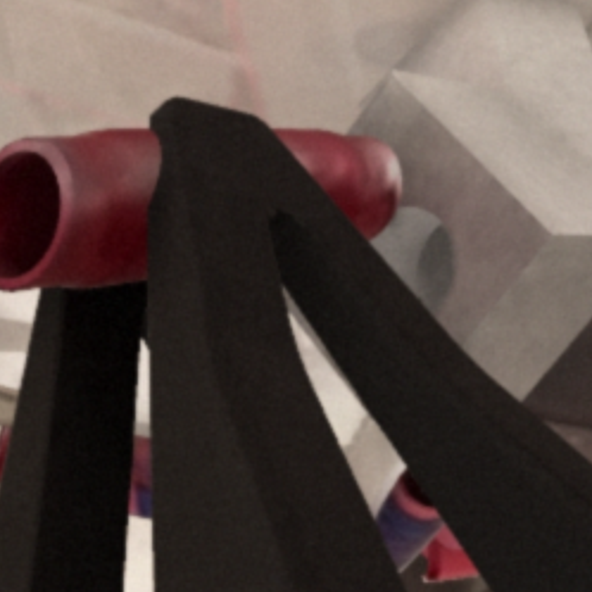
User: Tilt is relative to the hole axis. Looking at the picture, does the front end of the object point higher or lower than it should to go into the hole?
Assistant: higher

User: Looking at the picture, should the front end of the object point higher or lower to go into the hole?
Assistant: lower

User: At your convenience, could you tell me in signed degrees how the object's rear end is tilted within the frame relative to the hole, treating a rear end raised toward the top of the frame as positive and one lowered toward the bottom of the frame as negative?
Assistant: -4°

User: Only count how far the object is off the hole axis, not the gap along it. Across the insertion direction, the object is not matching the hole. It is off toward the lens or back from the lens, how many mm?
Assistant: Back from the lens, 2 mm.

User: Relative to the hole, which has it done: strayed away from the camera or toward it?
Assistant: away

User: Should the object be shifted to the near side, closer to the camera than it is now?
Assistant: Yes

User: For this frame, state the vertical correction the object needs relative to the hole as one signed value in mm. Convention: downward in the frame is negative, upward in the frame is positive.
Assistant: -10 mm

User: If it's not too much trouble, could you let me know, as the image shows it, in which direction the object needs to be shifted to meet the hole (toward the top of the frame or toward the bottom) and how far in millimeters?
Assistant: Toward the bottom of the frame, 10 mm
